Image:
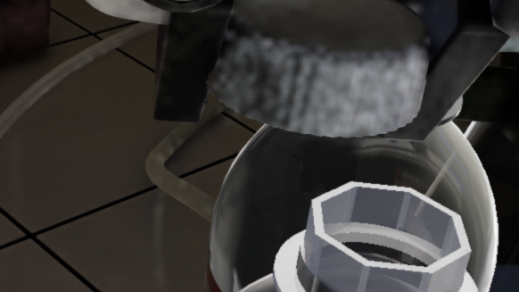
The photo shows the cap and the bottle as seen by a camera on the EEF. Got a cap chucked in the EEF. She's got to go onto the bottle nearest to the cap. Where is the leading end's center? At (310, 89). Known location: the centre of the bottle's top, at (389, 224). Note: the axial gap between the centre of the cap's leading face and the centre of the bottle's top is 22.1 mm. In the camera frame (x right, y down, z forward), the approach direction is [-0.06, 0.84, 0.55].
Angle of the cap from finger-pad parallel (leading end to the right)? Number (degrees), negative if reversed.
-0.1

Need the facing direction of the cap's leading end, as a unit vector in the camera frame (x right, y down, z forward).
[-0.08, 0.87, 0.49]

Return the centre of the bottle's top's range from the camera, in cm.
16.9 cm

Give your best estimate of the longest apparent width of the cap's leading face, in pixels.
218

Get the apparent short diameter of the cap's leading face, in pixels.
85

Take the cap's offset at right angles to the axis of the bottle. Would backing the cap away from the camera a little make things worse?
No

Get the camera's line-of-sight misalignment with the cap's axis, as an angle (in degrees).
67.1

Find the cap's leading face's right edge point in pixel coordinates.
(419, 110)

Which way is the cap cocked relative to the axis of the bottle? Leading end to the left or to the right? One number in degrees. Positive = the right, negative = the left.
0.0

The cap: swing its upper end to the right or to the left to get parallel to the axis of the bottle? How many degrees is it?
0.0°

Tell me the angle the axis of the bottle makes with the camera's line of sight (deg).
57.5

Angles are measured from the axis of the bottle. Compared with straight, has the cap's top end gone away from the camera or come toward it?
Away

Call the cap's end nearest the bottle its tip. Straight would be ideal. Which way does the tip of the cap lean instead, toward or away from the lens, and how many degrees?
Toward the lens, 3.6°

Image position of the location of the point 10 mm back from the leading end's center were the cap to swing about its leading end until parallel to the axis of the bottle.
(322, 23)

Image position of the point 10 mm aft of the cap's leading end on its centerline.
(322, 21)

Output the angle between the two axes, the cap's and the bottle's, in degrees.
3.6
